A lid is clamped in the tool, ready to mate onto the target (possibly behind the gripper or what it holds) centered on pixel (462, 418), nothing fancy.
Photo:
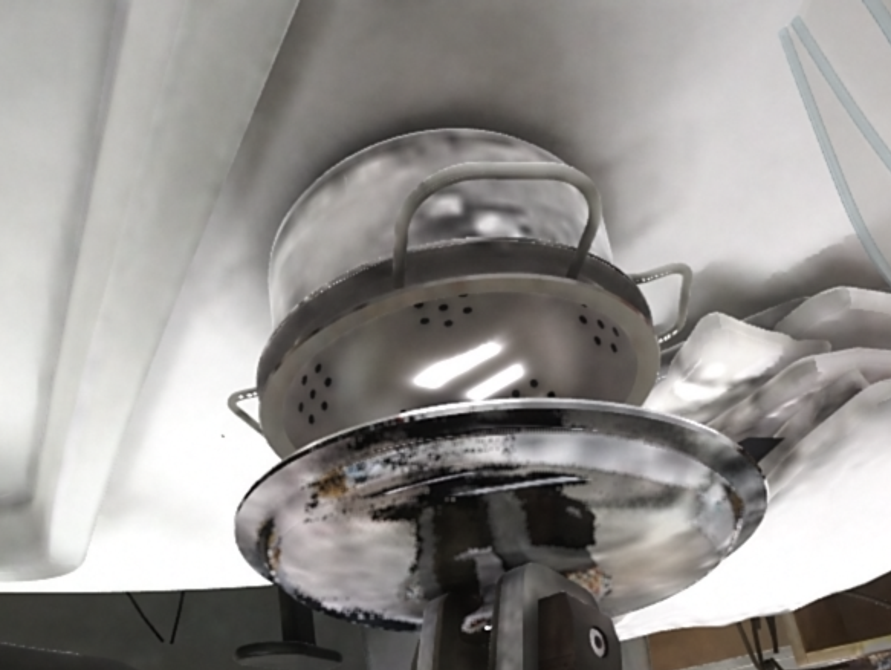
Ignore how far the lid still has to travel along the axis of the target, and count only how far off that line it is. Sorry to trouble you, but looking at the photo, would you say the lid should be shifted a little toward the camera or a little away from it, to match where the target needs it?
away

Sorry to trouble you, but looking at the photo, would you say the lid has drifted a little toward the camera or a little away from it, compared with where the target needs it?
toward

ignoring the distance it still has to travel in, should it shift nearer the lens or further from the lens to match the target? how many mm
further from the lens, 30 mm

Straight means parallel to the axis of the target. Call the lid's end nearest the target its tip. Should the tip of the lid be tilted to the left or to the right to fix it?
The tip should be tilted to the left.

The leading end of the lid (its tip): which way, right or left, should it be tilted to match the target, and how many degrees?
Left, 6°

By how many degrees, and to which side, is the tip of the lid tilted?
6° to the right

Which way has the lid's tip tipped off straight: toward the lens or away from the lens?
Away from the lens, by 5°.

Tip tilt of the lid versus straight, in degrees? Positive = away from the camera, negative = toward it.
+5°
